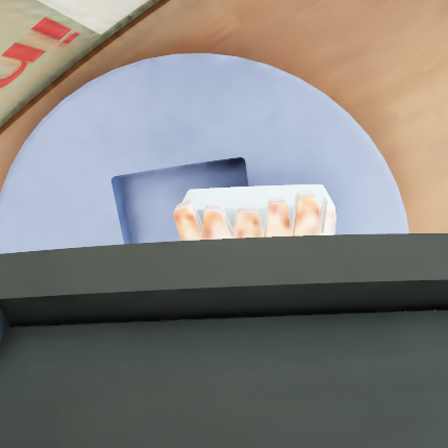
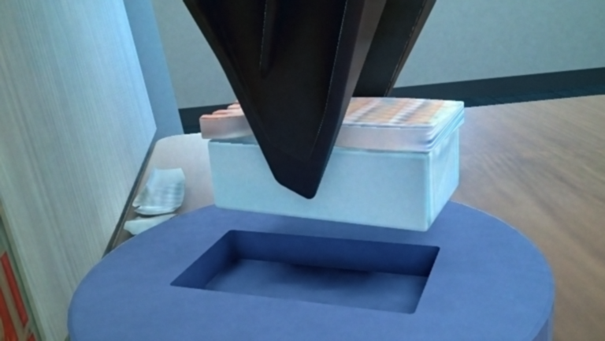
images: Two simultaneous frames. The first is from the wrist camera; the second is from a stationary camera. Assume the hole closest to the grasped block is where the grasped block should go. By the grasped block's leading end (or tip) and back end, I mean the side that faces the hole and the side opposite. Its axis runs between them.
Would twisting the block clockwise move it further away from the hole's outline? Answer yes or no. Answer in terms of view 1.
Yes
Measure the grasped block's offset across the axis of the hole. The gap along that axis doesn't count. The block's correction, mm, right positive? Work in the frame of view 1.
-19.7 mm
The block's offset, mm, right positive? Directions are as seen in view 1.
19.7 mm
